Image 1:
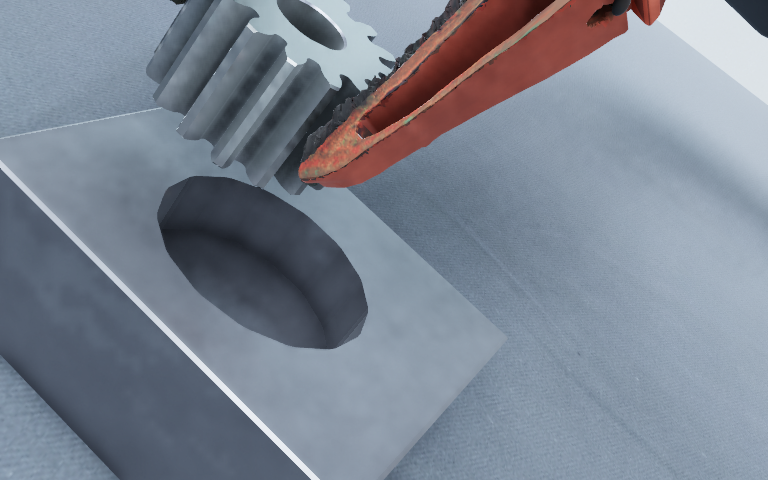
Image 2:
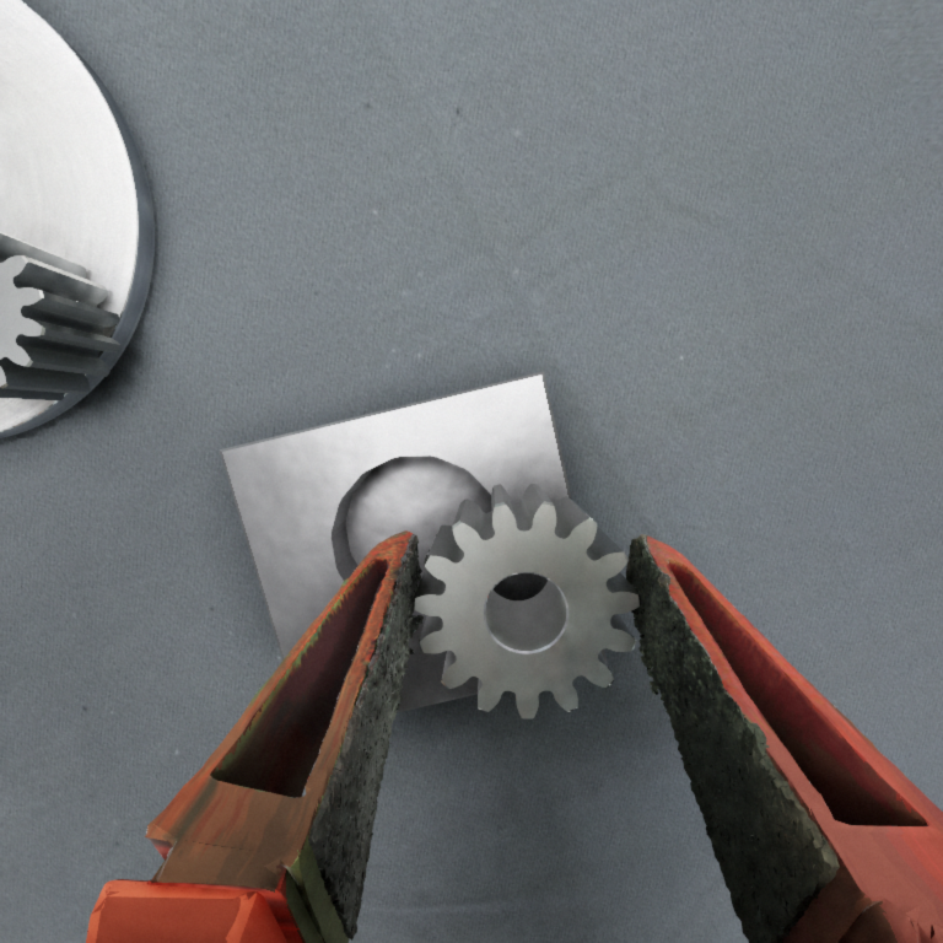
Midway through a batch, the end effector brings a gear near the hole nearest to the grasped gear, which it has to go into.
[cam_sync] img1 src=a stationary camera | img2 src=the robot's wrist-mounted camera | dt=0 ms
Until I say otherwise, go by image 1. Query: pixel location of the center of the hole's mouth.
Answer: (268, 257)

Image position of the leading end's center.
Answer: (242, 118)

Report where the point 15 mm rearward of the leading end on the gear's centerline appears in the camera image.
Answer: (283, 62)

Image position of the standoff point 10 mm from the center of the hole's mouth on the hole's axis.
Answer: (294, 221)

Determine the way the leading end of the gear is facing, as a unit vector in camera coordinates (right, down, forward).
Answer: [-0.59, 0.66, 0.47]

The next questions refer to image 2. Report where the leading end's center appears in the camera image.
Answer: (517, 569)

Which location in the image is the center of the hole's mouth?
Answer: (418, 541)

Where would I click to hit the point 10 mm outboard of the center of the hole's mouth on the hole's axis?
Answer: (414, 551)

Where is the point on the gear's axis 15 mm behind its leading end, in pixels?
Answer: (521, 592)

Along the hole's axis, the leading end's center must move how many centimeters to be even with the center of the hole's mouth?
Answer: 1.4 cm

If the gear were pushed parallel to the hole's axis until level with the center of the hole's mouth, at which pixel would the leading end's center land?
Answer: (511, 553)

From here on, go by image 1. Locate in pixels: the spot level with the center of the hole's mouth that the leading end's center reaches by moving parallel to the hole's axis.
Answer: (210, 168)

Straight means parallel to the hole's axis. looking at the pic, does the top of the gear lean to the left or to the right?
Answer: right

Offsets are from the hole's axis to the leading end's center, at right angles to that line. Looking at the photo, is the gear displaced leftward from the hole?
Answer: Yes

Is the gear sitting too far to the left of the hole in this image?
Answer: Yes

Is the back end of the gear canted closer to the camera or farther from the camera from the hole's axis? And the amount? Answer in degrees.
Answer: 2° closer

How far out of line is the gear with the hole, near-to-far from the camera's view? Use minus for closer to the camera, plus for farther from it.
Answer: +16 mm

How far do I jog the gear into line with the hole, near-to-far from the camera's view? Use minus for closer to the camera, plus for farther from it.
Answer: -16 mm

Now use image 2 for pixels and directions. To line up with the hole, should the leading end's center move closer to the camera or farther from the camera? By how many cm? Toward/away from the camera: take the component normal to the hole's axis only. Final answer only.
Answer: 0.4 cm closer

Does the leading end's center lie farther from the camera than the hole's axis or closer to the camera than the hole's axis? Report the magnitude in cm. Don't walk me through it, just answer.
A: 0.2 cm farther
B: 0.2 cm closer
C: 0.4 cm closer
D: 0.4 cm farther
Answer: D
